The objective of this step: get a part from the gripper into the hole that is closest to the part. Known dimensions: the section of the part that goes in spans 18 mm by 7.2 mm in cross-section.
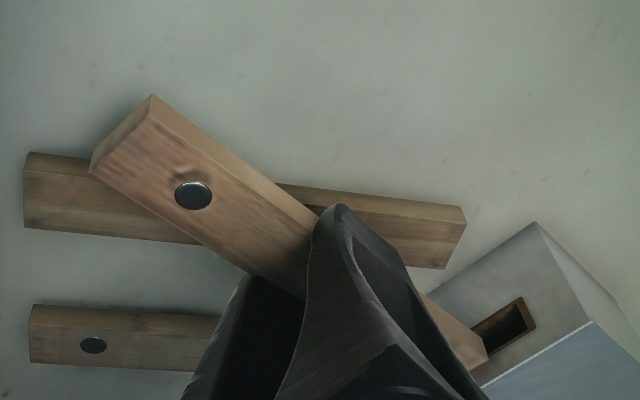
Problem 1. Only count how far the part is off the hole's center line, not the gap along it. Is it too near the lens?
No
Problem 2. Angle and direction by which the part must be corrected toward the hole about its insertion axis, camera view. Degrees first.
3° counterclockwise
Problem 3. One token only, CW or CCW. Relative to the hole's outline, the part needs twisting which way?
CCW
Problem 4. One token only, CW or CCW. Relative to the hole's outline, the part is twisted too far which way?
CW
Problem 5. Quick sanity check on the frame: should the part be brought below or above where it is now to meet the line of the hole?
Above
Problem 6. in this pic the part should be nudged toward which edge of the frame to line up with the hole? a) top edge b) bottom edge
a
